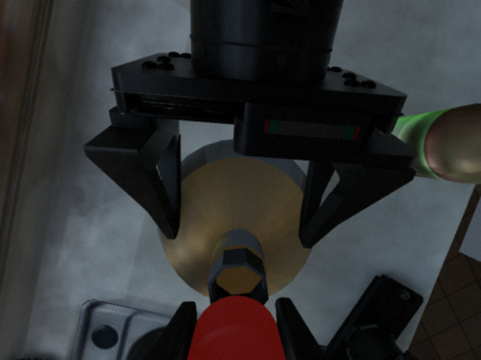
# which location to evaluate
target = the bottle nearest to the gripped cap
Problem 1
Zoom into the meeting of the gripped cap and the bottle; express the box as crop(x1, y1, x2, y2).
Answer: crop(170, 190, 340, 360)
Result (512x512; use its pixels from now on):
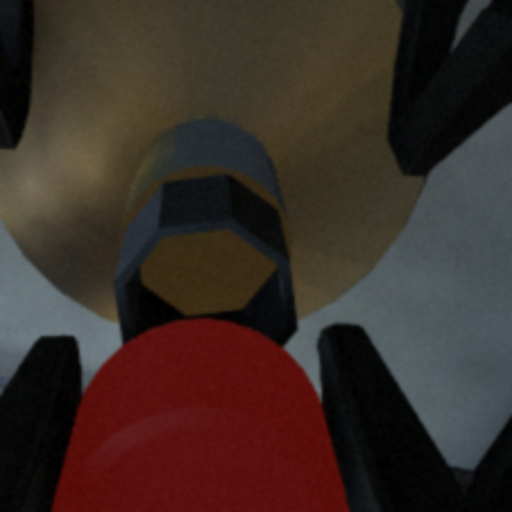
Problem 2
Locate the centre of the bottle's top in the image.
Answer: [206, 307]
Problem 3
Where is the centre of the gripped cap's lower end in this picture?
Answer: [200, 435]
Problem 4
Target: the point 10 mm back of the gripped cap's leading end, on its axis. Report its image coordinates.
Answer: [200, 491]
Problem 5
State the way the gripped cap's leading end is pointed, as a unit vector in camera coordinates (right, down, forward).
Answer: [-0.02, -0.01, 1.00]
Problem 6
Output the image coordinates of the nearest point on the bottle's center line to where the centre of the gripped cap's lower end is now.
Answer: [207, 355]
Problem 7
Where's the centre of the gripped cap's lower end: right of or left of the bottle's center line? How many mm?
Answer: left, 1 mm
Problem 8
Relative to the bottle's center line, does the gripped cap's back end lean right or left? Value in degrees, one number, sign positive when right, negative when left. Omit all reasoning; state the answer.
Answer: 0
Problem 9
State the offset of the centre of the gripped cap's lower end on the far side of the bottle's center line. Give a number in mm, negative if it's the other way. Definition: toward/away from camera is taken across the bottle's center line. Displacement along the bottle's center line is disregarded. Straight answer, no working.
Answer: 11
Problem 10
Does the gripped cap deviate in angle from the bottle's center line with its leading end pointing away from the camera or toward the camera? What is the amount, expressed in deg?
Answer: away, 6 deg
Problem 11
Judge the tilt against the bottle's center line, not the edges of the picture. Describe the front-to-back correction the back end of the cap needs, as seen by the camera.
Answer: Leaning away from the camera
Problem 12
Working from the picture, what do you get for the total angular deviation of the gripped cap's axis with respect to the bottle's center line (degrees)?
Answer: 6 deg
